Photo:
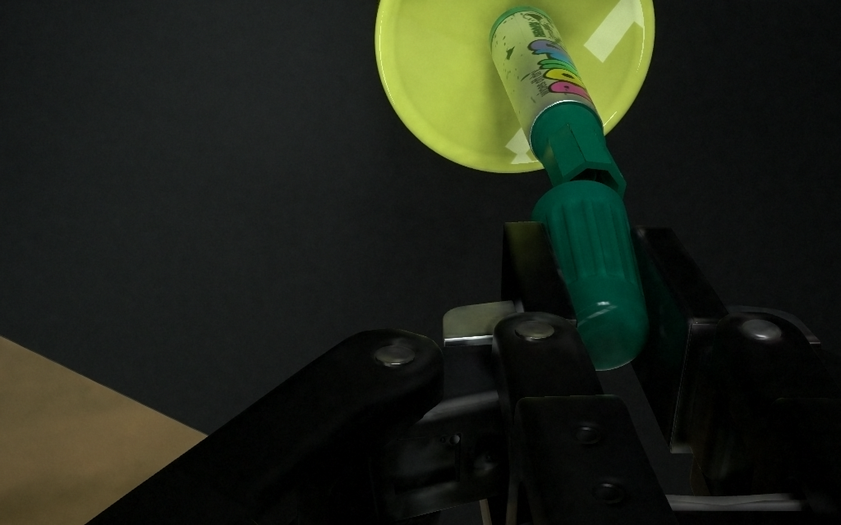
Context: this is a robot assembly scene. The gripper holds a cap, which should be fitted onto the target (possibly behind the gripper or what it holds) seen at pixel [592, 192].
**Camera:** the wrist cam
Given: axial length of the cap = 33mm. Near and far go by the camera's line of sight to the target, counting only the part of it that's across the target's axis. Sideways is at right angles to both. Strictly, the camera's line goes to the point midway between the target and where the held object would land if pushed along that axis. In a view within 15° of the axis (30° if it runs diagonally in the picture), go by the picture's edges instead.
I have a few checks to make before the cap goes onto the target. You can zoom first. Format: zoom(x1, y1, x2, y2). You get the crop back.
zoom(410, 40, 740, 370)
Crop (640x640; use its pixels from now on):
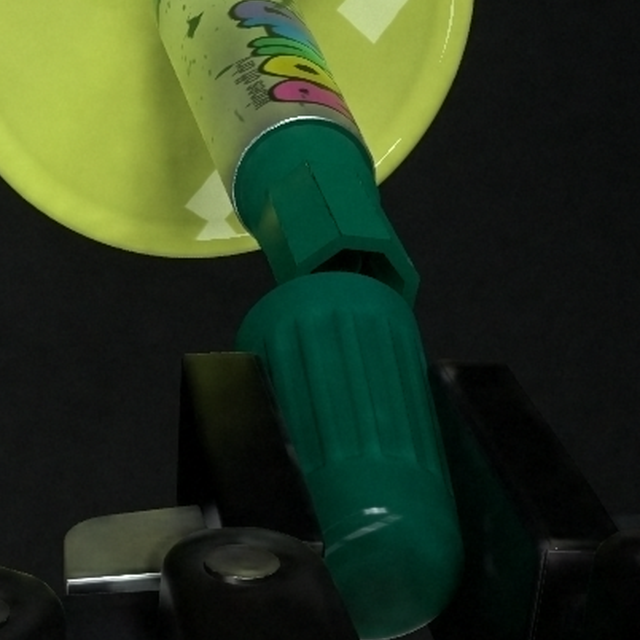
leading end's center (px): x=324, y=347
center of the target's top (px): x=353, y=295
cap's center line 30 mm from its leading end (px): x=369, y=565
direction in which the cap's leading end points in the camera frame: [0.00, -0.62, 0.78]
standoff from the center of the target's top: 9.5 mm
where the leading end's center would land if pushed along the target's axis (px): x=308, y=306
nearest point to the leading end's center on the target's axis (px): x=372, y=335
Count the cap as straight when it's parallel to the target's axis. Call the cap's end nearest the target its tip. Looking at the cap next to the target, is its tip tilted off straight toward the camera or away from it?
Its tip is tilted off toward the camera.
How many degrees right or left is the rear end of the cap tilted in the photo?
6° left.
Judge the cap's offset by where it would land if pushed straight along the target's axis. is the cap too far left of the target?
yes
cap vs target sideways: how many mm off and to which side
4.5 mm, left
